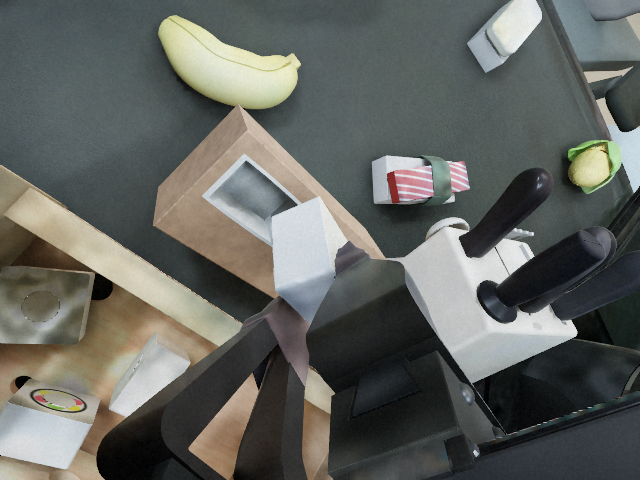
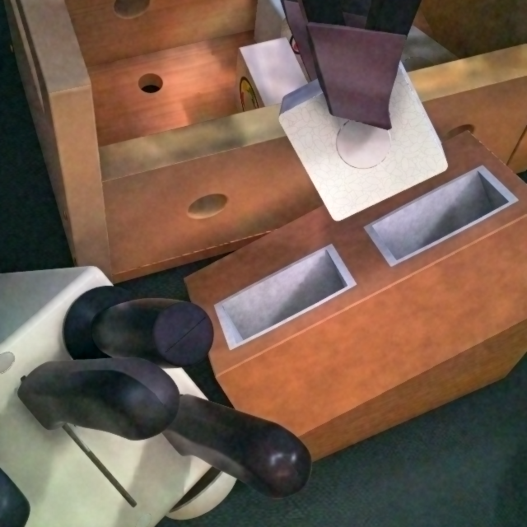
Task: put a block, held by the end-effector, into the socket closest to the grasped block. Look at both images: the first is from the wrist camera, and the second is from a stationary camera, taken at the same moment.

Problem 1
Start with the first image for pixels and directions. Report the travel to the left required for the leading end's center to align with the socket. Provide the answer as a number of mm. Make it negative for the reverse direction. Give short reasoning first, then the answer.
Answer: Leading end at (314, 232), socket at (259, 205)
Gap along the axis ≈ 28.3 mm
Pushed straight in, it lands at (299, 201)
Its miss has a component of 38.0 px to the right
Scale that way ≈ 2.06 px/mm
Offset = 38.0 / 2.06 = 18.4 mm
=> 18.4
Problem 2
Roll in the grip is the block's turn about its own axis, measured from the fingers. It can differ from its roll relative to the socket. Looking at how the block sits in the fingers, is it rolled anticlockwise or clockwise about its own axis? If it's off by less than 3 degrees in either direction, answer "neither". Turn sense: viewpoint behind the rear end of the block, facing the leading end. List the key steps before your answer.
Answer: Across its leading end, its midline runs from (292, 241) to (336, 223)
Square in the fingers, that would run from (294, 243) to (335, 221)
So it's rolled about 8° clockwise
=> Clockwise
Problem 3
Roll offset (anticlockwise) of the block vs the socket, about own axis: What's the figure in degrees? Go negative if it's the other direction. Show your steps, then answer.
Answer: Across its leading end, its midline runs from (292, 241) to (336, 223)
Matched to the socket, that would run from (295, 244) to (333, 220)
So it's rolled about 13° clockwise
=> -13
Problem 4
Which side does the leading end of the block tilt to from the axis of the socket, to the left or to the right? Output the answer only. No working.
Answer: Right
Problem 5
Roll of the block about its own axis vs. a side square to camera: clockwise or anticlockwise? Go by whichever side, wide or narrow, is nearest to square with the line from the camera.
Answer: Anticlockwise
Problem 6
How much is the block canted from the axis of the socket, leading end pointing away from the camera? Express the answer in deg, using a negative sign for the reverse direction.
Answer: -8
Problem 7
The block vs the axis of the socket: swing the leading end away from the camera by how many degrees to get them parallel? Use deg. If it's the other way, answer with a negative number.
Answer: 8
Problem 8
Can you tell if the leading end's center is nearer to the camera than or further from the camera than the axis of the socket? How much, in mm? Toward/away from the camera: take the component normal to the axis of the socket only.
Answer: 5.8 mm further
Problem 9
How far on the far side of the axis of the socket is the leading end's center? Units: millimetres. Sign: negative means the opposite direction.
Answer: 5.8
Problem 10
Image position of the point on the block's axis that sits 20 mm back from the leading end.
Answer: (319, 268)
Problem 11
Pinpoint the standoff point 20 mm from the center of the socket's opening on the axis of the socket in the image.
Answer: (266, 227)
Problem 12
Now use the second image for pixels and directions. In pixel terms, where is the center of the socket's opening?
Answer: (438, 214)
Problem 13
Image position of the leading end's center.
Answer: (389, 184)
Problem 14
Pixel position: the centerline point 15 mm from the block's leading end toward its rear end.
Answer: (368, 142)
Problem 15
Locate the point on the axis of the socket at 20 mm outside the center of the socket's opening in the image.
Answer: (419, 166)
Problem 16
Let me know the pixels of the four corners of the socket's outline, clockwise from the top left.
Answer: (371, 225), (477, 170), (509, 202), (397, 261)
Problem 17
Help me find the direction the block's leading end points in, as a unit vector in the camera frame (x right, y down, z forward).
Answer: [0.48, 0.81, 0.33]
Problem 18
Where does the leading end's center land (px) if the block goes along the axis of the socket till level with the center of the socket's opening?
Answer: (418, 253)
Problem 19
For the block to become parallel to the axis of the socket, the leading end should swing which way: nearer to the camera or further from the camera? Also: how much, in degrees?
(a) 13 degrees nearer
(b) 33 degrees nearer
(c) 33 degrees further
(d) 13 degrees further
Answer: d
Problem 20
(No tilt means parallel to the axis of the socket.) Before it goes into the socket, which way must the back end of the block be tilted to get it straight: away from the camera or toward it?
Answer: The back end must be tilted 13° toward the camera.
